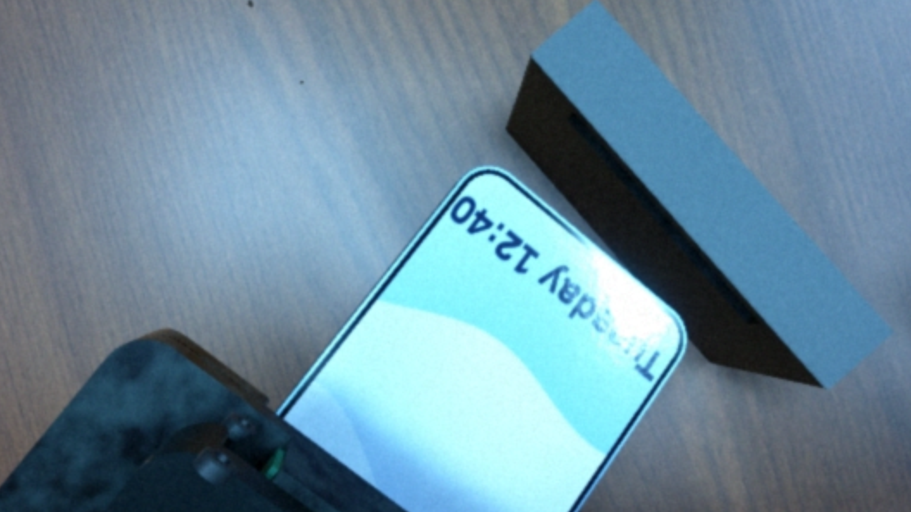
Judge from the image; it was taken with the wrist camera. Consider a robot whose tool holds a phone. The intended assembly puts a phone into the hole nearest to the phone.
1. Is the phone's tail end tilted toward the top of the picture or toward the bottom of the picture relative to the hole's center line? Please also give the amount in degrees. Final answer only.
12° down

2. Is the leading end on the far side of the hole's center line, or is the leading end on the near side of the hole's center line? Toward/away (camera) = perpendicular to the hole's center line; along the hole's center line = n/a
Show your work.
Leading end at [588, 244], hole at [661, 218]
Gap along the axis ≈ 21.9 mm
Pushed straight in, it lands at [649, 191]
Its miss has a component of 9.8 px to the near side
Scale that way ≈ 1.11 px/mm
Offset = 9.8 / 1.11 = 8.8 mm
Answer: near side

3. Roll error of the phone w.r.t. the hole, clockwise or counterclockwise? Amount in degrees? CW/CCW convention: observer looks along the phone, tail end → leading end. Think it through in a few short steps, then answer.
Across its leading end, its midline runs from [493, 164] to [680, 321]
Matched to the hole, that would run from [489, 168] to [688, 320]
So it's rolled about 8° clockwise
Answer: 8° clockwise

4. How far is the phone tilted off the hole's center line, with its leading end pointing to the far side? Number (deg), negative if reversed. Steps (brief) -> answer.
If it were straight, the phone would be seen about 78° from end-on
It's seen about 72° from end-on
Its tail end leans 78 - 72 = 6° to the near side, so its leading end points to the far side
Answer: 6

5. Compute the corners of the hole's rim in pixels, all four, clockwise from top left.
[572, 110], [761, 324], [747, 323], [566, 119]

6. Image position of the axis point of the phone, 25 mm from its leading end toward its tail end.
[534, 318]

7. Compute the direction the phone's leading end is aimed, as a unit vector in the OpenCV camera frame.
[0.60, -0.78, 0.19]

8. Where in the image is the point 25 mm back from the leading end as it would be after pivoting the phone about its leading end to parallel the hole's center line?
[518, 305]

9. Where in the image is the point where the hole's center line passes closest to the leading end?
[602, 269]
